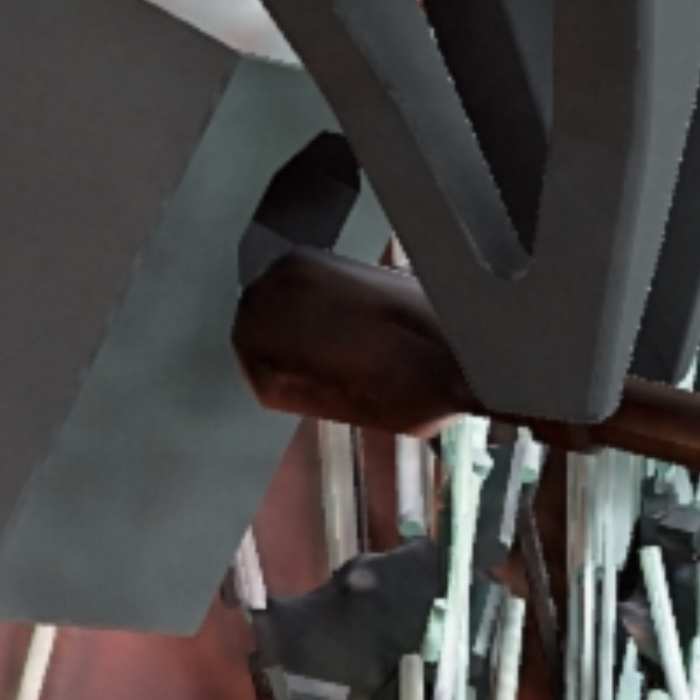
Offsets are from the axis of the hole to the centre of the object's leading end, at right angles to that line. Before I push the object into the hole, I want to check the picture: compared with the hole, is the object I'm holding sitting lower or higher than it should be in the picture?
lower
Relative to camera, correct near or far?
Far
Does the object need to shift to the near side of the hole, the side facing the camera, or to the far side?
far
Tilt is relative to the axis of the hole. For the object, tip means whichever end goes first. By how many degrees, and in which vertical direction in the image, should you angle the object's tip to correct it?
13° up
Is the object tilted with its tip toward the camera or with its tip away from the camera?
It's tilted 10° with its tip away from the camera.
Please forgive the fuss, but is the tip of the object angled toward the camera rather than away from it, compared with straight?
No
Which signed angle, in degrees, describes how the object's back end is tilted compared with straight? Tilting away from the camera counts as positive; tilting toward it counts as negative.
-10°
